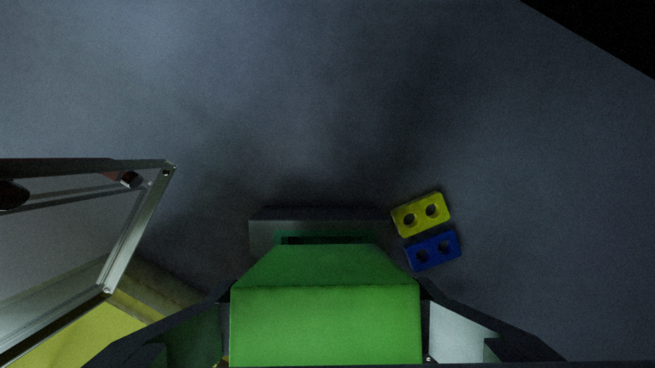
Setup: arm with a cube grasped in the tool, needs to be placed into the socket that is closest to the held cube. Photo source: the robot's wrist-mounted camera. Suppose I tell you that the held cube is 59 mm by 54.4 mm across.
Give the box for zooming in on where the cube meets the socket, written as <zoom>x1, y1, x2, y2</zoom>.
<zoom>230, 168, 430, 368</zoom>
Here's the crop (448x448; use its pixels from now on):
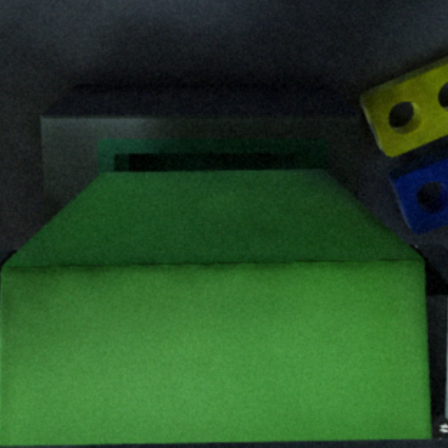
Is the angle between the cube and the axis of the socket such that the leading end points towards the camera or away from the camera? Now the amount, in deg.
Away, 11°
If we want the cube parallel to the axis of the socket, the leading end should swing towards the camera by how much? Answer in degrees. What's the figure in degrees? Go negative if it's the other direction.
11
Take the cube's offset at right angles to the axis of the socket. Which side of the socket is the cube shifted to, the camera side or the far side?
The camera side, 3.8 mm.
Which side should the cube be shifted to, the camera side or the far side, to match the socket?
The far side, 3.8 mm.
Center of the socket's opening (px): (212, 239)
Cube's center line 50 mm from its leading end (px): (215, 412)
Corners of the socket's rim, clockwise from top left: (113, 153), (311, 153), (306, 319), (117, 321)
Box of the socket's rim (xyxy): [113, 153, 311, 321]
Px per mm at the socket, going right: 3.2
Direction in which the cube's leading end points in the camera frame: [-0.01, 0.07, 1.00]
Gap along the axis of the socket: 24.4 mm
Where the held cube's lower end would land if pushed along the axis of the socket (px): (212, 227)
